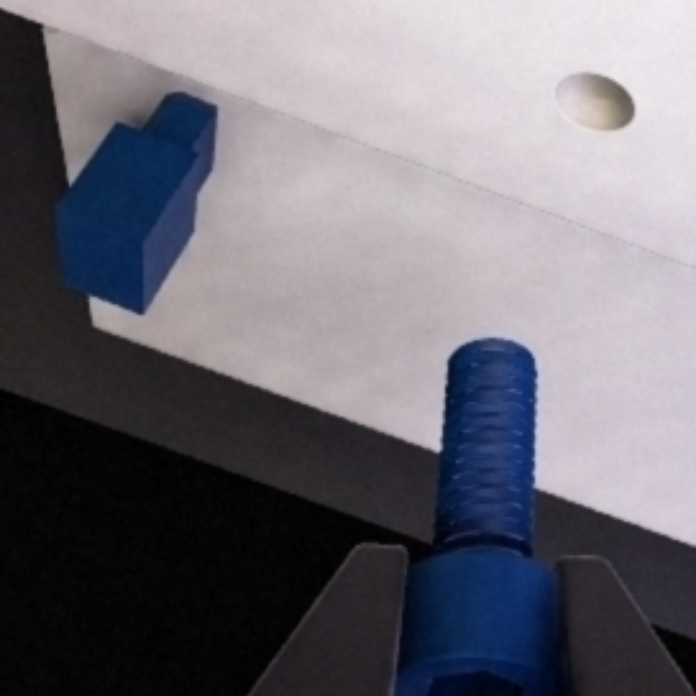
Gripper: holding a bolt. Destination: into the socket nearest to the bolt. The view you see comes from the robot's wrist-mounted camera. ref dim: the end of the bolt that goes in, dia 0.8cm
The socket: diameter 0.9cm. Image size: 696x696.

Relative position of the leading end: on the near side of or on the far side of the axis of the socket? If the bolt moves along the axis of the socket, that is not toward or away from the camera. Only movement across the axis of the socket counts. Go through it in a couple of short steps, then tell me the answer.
Leading end at [492, 364], socket at [594, 103]
Gap along the axis ≈ 35.4 mm
Pushed straight in, it lands at [590, 91]
Its miss has a component of 10.2 px to the near side
Scale that way ≈ 6.07 px/mm
Offset = 10.2 / 6.07 = 1.7 mm
=> Near side
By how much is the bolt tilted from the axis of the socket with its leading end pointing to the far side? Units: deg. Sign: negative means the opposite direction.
7
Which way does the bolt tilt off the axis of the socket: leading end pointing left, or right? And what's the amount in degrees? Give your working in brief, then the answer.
Leading end at [492, 364]
20 mm back along its center line: [481, 579]
If it were straight, that would be at [416, 578]
The difference has a component of 61.5 px right
At about 12.71 px/mm, that's 61.5 / 12.71 = 4.8 mm
Its tail end leans asin(4.8 / 20) = 14° that way, so its leading end points left
=> 14 degrees left
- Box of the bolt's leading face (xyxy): [447, 338, 537, 389]
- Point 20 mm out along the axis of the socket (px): [544, 244]
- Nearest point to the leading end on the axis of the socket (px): [498, 375]
